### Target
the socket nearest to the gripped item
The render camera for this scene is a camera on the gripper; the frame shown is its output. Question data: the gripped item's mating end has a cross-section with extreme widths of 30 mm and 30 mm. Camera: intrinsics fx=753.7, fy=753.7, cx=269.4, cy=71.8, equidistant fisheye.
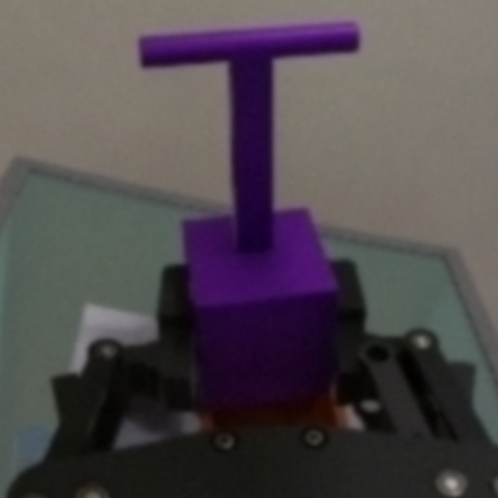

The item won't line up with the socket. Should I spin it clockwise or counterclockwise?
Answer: Spin it 8° clockwise.
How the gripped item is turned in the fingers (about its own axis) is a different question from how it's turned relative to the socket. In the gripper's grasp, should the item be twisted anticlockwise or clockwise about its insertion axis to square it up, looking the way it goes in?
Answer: Clockwise
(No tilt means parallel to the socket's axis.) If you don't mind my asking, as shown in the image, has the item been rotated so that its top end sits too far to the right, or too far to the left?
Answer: Its top end sits 13° too far to the left.
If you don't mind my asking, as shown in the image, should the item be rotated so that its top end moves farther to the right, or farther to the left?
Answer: Its top end should move 13° farther to the right.
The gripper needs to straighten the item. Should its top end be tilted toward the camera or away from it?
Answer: away
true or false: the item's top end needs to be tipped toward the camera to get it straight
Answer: false
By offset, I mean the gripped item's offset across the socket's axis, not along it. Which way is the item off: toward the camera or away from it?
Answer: Away from the camera, 5.5 mm.
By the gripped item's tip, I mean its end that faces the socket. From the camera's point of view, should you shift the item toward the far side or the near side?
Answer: The near side
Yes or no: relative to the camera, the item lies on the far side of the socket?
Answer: Yes
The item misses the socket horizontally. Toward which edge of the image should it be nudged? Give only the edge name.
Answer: right
